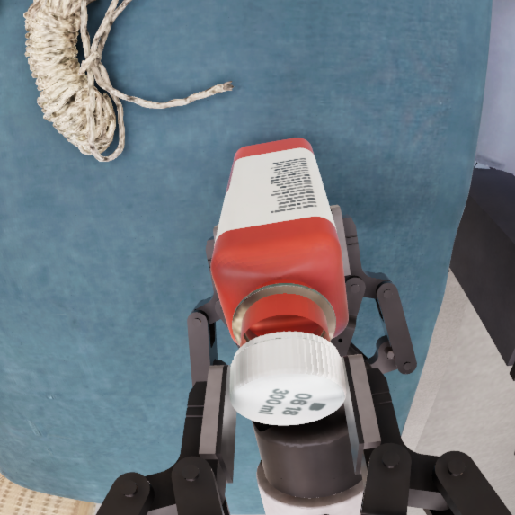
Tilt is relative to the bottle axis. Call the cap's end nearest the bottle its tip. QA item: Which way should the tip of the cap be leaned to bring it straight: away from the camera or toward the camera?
The tip should be leaned 12° away from the camera.
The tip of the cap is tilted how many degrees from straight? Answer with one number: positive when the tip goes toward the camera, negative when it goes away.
+12°
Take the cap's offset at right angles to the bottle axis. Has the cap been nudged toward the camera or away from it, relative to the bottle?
Toward it
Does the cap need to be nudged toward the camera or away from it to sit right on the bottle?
Away from it
